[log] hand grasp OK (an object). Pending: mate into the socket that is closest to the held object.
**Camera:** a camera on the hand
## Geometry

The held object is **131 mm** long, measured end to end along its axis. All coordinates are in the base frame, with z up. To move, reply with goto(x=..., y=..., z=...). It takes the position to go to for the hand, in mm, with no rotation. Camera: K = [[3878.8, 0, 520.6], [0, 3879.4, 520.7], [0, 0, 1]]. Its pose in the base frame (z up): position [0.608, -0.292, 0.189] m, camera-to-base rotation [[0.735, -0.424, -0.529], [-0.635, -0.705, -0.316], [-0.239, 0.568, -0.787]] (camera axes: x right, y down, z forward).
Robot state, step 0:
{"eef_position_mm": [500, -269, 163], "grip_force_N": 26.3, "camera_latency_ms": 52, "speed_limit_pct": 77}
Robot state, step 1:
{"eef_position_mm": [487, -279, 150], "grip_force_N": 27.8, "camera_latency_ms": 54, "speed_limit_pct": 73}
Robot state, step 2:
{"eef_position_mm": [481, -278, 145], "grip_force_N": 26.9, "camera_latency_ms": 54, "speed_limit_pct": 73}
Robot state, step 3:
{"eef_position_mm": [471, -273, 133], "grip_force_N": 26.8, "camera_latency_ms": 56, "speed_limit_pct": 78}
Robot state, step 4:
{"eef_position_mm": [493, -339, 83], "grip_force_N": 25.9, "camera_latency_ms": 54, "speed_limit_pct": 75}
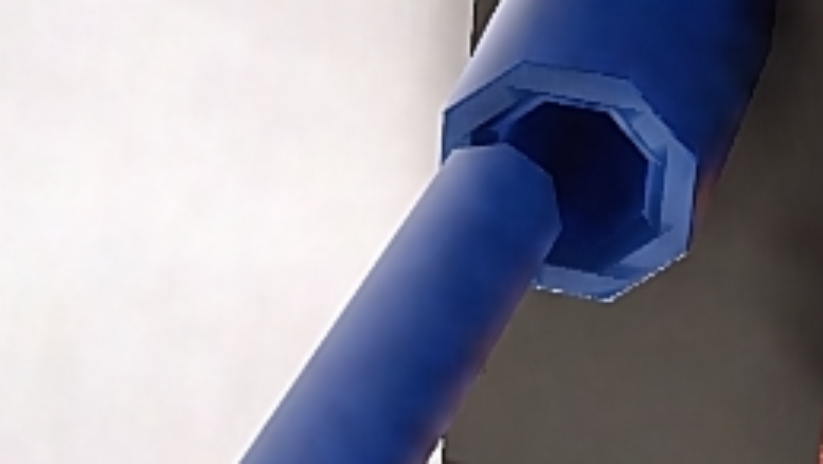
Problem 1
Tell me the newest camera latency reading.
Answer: 54 ms
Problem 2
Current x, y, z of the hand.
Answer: [493, -339, 83]
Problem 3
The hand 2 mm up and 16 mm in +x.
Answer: goto(x=509, y=-339, z=85)
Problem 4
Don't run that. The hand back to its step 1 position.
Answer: goto(x=487, y=-279, z=150)
